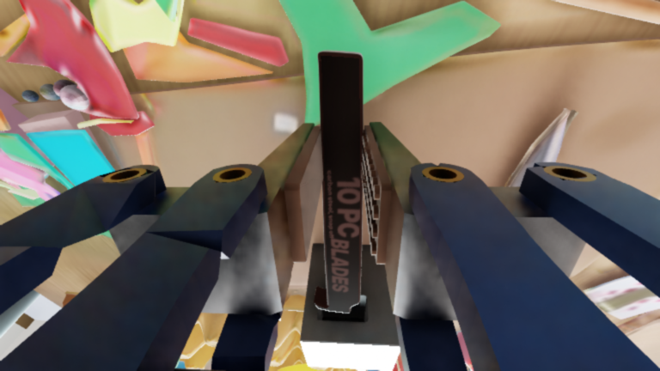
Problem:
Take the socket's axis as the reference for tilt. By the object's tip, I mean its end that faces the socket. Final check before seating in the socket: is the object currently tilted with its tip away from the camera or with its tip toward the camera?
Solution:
It is tilted with its tip 11° toward the camera.

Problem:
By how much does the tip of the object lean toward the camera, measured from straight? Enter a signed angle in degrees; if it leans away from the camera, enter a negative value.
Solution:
11°

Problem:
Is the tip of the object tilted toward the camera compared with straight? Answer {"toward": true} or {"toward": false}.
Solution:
{"toward": true}

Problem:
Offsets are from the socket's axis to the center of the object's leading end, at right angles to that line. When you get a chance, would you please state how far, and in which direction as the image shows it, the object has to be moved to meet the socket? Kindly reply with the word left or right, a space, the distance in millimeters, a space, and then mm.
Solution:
right 2.8 mm

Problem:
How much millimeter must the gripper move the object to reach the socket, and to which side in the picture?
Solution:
2.8 mm to the right

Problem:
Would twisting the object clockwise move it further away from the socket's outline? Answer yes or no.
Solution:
Yes

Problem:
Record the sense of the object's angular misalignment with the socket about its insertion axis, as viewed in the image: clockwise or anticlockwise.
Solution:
clockwise

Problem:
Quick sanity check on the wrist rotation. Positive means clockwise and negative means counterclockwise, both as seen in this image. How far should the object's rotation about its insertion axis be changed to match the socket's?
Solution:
-2°

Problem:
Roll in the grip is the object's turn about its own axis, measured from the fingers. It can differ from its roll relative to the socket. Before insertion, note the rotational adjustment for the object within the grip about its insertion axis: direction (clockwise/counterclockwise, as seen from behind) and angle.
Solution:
Counterclockwise, 3°

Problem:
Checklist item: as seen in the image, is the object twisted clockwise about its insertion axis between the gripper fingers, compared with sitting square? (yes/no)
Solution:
Yes
